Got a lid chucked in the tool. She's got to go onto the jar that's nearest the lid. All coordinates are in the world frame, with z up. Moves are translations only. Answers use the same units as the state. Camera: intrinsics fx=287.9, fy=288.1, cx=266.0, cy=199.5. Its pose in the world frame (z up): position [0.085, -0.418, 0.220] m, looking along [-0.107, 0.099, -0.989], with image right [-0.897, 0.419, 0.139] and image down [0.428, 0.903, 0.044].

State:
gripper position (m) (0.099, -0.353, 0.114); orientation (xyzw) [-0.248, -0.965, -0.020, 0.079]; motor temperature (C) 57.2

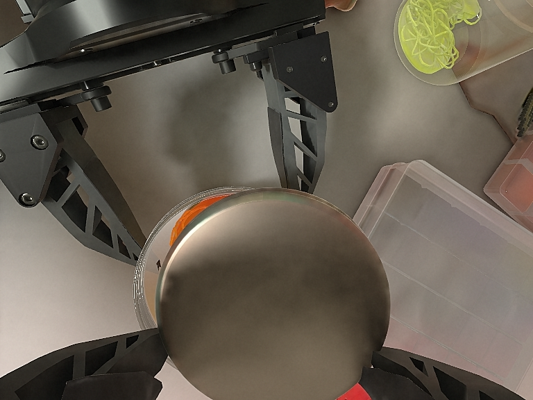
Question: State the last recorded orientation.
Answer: [-0.248, -0.965, -0.020, 0.079]
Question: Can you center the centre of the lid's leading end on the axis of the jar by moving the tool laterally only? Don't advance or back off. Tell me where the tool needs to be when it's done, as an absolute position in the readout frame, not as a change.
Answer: (0.111, -0.358, 0.114)
